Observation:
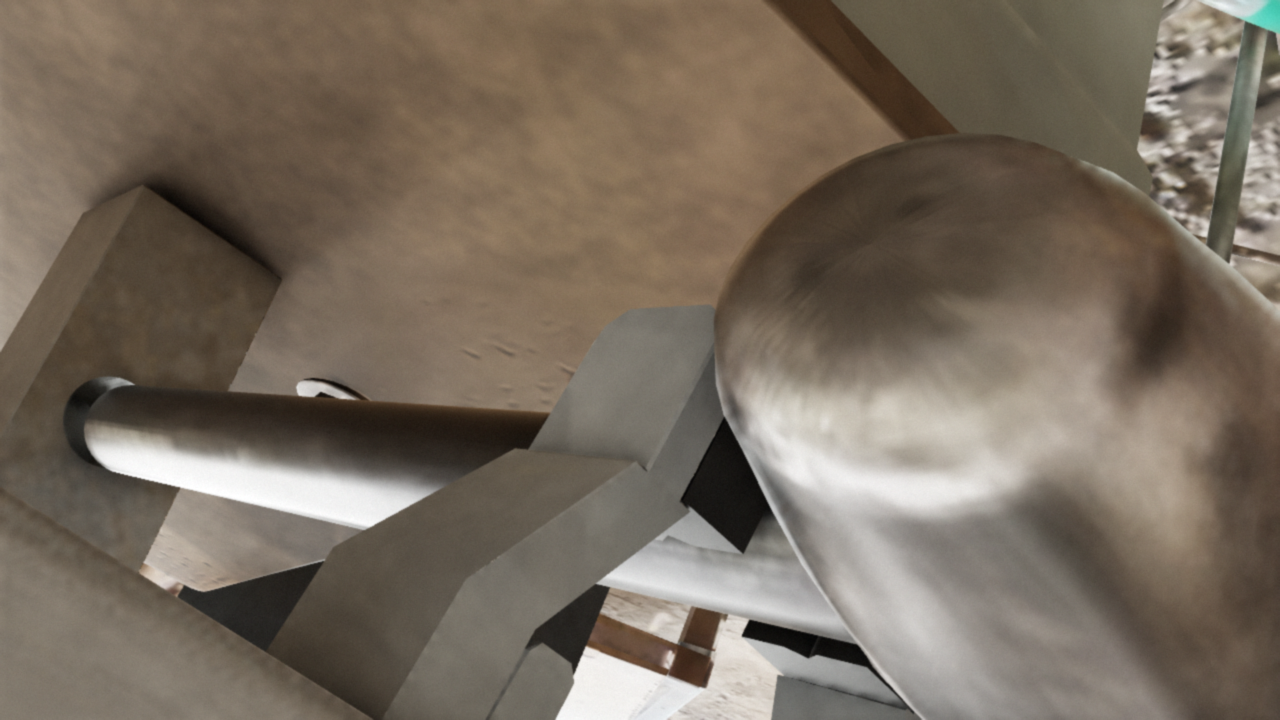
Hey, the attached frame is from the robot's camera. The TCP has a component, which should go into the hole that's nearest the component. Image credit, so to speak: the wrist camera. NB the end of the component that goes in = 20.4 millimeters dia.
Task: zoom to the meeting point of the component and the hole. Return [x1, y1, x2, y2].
[30, 300, 330, 600]
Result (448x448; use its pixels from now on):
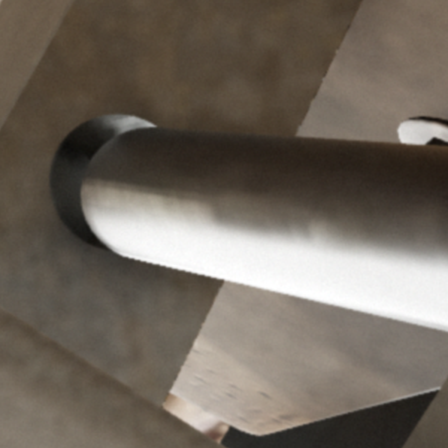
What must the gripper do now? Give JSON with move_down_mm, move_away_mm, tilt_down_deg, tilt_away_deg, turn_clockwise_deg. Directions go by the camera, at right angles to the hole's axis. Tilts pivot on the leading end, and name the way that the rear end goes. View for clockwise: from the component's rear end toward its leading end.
{"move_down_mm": -2.4, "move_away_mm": -1.1, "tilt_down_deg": -6, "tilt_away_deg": 7, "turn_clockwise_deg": 0}
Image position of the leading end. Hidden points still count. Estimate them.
x=149, y=193
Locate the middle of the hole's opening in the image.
x=120, y=182
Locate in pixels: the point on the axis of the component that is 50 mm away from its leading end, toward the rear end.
x=279, y=212
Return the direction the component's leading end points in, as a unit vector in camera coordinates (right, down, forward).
[-0.65, -0.01, 0.76]
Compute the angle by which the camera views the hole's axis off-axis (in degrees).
24°
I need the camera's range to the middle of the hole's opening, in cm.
30.8 cm
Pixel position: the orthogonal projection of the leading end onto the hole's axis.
x=139, y=179
